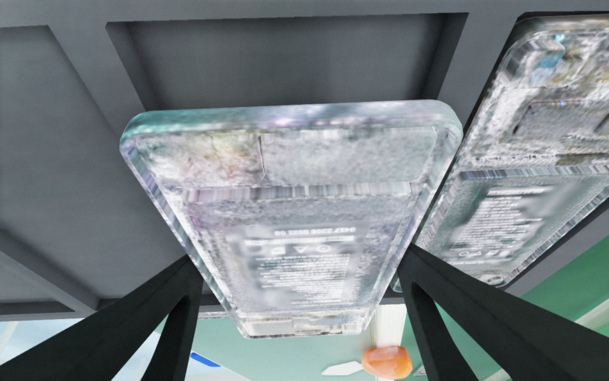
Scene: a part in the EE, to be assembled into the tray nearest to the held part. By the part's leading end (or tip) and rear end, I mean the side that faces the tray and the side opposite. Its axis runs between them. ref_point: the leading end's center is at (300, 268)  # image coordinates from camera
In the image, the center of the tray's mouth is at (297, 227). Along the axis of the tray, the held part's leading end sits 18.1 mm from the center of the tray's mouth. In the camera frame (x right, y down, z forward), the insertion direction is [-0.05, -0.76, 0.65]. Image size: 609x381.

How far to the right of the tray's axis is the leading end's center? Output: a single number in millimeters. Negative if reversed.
0.7
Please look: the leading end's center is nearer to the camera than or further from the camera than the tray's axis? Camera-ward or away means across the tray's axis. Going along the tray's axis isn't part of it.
further
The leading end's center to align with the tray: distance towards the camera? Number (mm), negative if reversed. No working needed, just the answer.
3.6
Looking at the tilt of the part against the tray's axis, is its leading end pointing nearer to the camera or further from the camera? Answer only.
nearer
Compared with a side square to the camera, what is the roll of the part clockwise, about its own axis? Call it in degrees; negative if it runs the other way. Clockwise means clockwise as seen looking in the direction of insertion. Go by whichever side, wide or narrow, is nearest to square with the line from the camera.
0
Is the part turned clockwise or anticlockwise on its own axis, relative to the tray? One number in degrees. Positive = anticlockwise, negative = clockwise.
0
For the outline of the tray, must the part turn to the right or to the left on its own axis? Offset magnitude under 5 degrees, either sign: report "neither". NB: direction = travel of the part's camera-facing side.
neither
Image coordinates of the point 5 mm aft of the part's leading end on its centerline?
(301, 279)
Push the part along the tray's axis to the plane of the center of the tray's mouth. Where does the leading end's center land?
(299, 231)
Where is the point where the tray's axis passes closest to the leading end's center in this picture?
(299, 264)
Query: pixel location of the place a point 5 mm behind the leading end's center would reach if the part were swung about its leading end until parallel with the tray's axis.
(301, 279)
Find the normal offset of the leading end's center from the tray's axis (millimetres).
3.6
